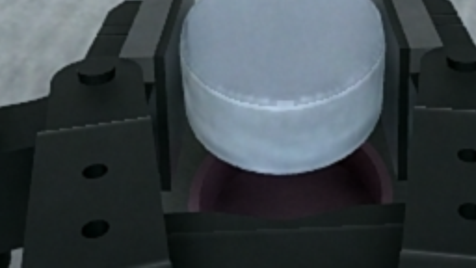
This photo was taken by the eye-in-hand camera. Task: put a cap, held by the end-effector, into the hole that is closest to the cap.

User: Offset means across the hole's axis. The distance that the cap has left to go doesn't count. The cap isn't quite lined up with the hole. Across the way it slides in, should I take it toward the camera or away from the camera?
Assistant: away
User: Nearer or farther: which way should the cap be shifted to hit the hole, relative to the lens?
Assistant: Farther
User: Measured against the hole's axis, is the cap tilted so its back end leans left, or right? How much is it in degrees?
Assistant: right, 2°
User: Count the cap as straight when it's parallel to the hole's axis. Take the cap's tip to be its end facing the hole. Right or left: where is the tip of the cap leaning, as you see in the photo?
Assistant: left
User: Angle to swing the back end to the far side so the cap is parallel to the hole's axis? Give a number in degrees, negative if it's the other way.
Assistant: 1
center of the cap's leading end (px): (284, 98)
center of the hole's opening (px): (290, 192)
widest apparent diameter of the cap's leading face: 196 px
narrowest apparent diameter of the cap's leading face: 146 px
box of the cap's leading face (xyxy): [185, 33, 381, 178]
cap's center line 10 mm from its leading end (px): (283, 56)
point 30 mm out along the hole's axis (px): (284, 76)
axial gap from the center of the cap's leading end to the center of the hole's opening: 27.3 mm
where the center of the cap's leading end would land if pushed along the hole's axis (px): (290, 203)
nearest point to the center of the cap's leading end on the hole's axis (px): (284, 88)
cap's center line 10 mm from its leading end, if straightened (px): (282, 55)
